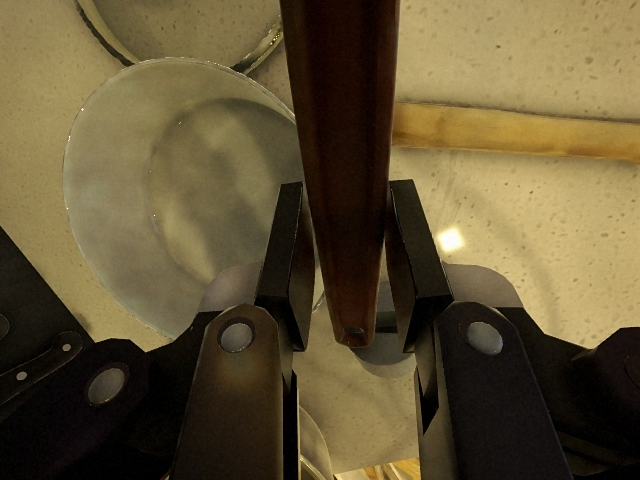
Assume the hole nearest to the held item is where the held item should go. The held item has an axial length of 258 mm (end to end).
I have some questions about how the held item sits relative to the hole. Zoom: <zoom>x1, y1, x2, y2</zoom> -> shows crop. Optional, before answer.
<zoom>270, 250, 440, 420</zoom>
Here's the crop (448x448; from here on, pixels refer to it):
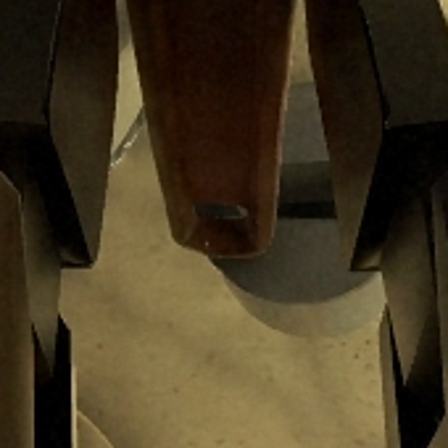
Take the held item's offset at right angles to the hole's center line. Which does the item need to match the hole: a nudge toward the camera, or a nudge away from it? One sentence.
It needs a nudge away from the camera.
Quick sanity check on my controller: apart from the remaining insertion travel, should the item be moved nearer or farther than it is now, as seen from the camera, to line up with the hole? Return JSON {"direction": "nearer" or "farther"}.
{"direction": "farther"}
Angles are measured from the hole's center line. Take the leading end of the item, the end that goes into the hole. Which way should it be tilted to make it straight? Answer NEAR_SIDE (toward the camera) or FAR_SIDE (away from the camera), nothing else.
NEAR_SIDE
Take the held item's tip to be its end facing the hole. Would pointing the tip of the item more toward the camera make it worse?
No
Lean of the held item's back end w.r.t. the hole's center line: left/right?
right
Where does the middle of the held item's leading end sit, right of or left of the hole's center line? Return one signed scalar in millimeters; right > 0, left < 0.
-18
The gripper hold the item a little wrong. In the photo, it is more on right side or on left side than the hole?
Left side
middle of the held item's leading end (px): (222, 242)
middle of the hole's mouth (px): (294, 191)
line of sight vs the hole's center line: 22°
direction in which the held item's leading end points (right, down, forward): [0.10, 0.61, 0.79]
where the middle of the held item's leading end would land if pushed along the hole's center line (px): (225, 247)
